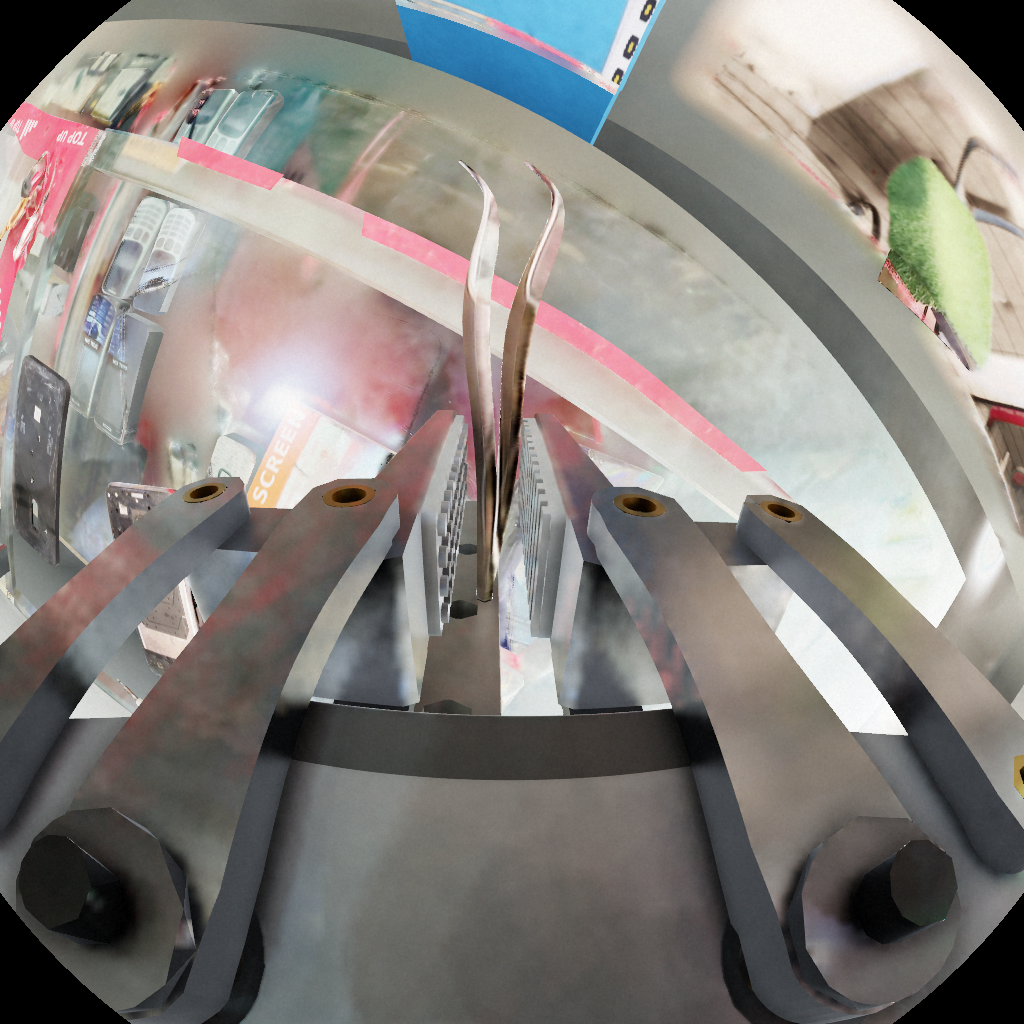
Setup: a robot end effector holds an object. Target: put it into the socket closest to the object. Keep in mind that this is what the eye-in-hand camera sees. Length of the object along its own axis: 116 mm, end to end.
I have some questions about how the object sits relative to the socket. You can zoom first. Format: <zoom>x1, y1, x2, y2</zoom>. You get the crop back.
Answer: <zoom>390, 480, 560, 650</zoom>
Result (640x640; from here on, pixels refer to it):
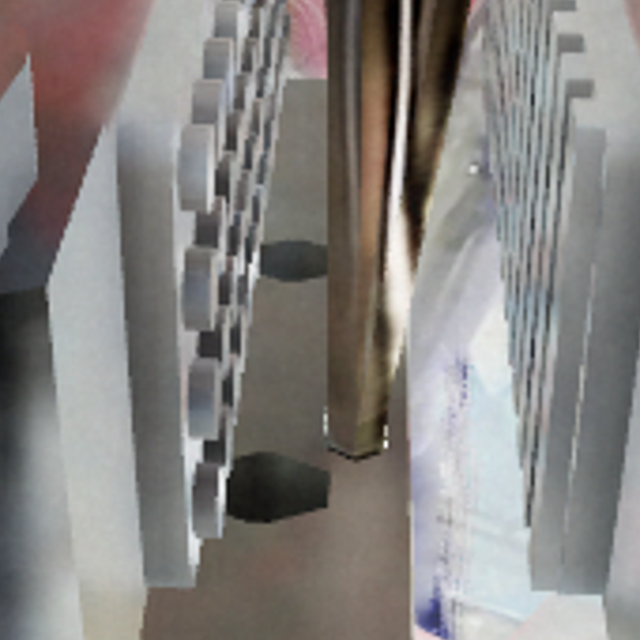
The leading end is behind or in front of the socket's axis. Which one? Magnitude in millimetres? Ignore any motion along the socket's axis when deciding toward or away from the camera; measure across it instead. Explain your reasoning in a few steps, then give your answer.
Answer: Leading end at [354, 441], socket at [262, 486]
Gap along the axis ≈ 1.3 mm
Pushed straight in, it lands at [354, 454]
Its miss has a component of 34.2 px away from the viewer
Scale that way ≈ 6.59 px/mm
Offset = 34.2 / 6.59 = 5.2 mm
So: behind, 5.2 mm
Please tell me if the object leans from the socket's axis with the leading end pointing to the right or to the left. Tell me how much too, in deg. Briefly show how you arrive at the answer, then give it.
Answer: Leading end at [354, 441]
30 mm back along its center line: [377, 111]
If it were straight, that would be at [369, 80]
The difference has a component of 7.3 px to the right
At about 14.1 px/mm, that's 7.3 / 14.1 = 0.5 mm
Its back end leans asin(0.5 / 30) = 1° that way, so its leading end points to the left
So: left, 1°
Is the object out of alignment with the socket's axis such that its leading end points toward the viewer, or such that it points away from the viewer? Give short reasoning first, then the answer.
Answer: If it were straight, the object would be seen about 60° from end-on
It's seen about 49° from end-on
Its back end leans 60 - 49 = 11° toward the viewer, so its leading end points away from the viewer
So: away
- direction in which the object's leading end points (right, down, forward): [-0.09, 0.87, 0.49]
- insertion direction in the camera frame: [-0.06, 0.94, 0.32]
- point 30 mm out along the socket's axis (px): [267, 116]
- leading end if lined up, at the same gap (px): [262, 472]
